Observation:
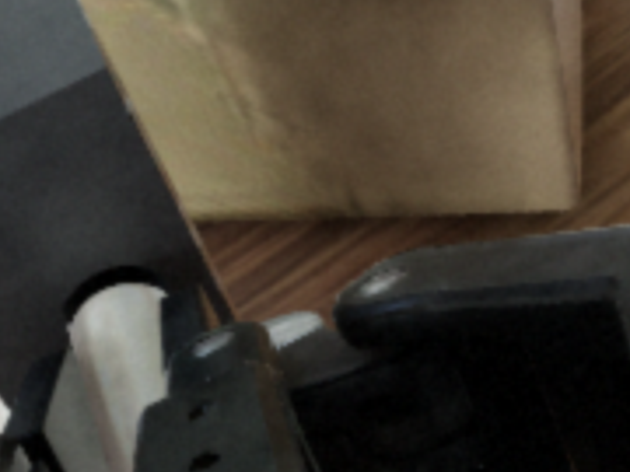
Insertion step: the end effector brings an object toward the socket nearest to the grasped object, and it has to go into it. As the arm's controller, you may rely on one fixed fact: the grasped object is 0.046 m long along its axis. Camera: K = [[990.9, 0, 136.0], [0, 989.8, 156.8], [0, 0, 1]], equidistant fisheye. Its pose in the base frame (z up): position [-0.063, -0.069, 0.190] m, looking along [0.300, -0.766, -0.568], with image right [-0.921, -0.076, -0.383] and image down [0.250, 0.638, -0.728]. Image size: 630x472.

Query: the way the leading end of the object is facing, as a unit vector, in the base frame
[0.31, -0.95, 0.08]
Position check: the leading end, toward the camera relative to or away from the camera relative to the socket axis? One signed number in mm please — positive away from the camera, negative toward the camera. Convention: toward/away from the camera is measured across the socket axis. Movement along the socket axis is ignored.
-0.8
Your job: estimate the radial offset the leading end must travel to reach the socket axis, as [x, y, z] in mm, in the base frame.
[0.0, 0.0, -0.9]
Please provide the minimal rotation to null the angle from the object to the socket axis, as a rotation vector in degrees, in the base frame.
[4, 1, 0]
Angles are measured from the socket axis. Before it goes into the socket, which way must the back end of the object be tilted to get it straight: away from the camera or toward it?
The back end must be tilted 5° toward the camera.
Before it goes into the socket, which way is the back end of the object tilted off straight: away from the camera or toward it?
The back end is tilted 5° away from the camera.
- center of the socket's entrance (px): [117, 309]
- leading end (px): [119, 318]
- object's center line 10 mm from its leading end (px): [134, 363]
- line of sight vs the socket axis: 43°
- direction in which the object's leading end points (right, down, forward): [-0.25, -0.58, 0.77]
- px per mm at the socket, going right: 6.0
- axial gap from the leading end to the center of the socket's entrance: 3.2 mm
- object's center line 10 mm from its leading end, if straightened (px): [133, 360]
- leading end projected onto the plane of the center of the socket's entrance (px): [115, 305]
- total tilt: 5°
